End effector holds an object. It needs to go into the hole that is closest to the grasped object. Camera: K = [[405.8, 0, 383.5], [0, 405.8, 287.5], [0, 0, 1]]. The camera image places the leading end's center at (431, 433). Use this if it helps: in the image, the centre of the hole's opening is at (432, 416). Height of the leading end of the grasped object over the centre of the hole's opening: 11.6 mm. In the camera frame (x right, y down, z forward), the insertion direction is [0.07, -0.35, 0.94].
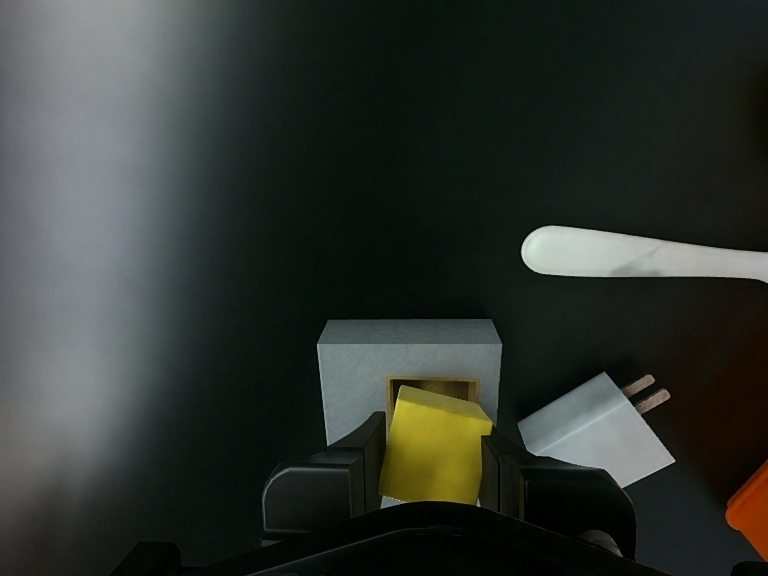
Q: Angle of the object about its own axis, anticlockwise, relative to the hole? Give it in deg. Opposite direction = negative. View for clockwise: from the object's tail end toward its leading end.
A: -12

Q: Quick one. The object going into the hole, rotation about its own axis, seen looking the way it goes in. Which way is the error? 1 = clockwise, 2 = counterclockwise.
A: 1

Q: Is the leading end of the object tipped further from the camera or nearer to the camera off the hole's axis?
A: Further

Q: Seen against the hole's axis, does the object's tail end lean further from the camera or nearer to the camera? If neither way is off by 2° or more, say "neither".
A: Nearer

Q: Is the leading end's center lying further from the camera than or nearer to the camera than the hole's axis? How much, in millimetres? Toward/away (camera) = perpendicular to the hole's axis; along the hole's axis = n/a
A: 0.2 mm nearer

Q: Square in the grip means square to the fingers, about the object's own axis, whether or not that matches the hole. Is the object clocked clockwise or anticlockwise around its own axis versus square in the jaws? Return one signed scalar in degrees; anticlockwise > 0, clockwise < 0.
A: -13

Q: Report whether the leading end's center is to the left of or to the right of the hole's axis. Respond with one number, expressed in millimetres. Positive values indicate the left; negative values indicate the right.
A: 0.9

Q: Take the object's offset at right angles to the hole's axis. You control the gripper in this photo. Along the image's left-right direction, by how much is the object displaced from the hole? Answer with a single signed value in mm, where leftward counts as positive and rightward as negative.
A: +0.9 mm

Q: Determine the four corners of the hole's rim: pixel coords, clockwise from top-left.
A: (389, 379), (476, 379), (473, 451), (391, 450)

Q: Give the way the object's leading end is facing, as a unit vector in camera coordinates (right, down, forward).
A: [0.08, 0.08, 0.99]

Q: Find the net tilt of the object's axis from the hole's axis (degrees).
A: 25
